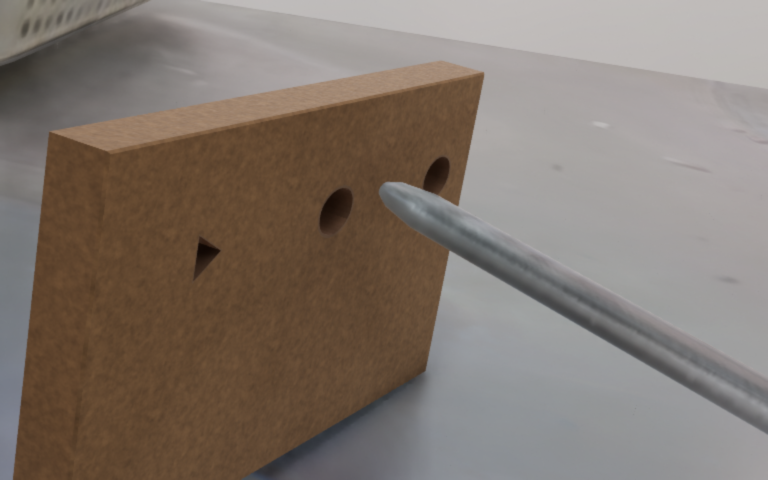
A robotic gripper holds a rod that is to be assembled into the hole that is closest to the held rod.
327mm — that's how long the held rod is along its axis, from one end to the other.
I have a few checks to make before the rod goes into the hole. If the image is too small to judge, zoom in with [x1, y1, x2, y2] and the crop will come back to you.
[250, 0, 610, 360]
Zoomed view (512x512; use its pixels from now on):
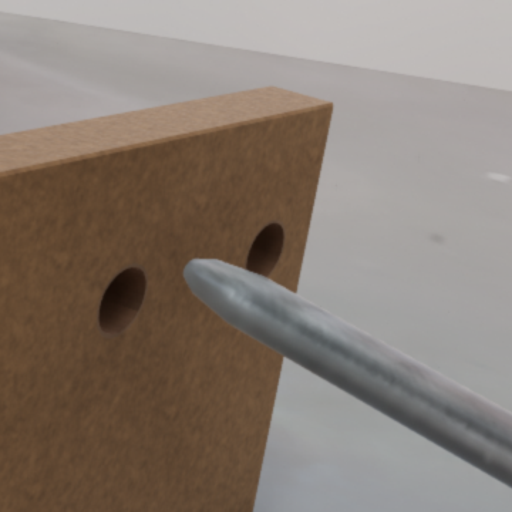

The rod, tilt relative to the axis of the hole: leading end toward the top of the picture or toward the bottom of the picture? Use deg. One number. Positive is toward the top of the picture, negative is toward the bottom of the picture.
+10

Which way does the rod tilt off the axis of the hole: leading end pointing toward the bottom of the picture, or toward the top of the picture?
Up

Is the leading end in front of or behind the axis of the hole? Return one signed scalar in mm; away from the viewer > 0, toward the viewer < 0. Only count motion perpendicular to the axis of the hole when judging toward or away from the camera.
0.0

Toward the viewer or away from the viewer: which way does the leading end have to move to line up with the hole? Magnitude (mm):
0.0 mm
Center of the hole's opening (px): [122, 301]
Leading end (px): [190, 268]
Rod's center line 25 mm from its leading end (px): [293, 325]
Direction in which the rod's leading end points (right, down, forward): [-0.79, -0.46, 0.42]
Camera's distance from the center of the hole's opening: 40.2 cm
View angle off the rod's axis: 64°
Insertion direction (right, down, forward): [-0.86, -0.29, 0.42]
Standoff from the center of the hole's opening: 12.1 mm
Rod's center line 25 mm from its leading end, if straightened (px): [303, 304]
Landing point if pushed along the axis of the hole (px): [138, 251]
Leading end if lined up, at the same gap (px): [174, 318]
